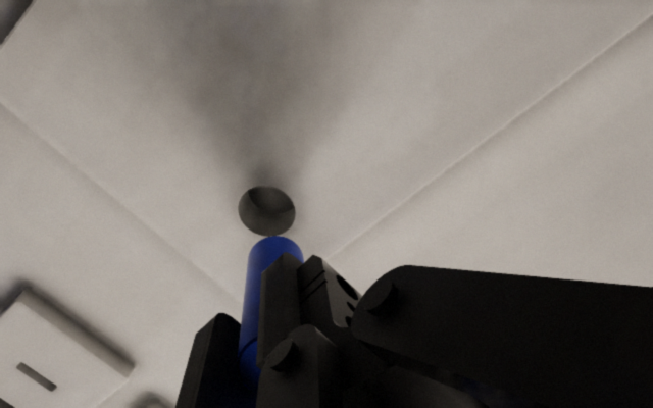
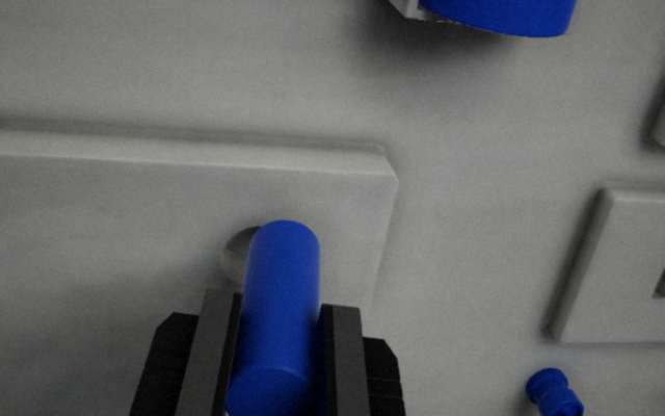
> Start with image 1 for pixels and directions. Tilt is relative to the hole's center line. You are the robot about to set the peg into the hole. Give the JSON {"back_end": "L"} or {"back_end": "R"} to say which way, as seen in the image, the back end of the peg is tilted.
{"back_end": "R"}

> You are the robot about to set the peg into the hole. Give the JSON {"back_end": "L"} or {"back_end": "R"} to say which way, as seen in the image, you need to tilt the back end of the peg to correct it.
{"back_end": "L"}

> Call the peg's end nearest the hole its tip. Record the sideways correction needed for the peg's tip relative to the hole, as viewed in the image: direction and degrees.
Right, 6°

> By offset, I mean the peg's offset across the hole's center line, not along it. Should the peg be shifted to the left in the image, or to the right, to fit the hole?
It should be shifted to the left.

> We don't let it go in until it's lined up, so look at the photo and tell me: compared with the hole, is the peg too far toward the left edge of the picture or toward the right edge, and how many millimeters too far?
Toward the right edge, 6.8 mm

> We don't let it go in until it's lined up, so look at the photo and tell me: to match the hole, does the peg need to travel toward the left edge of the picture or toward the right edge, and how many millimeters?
Toward the left edge, 6.8 mm

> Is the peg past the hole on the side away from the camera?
Yes

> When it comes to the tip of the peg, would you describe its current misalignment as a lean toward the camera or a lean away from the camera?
Away

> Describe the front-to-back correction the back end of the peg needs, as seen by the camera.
Leaning away from the camera
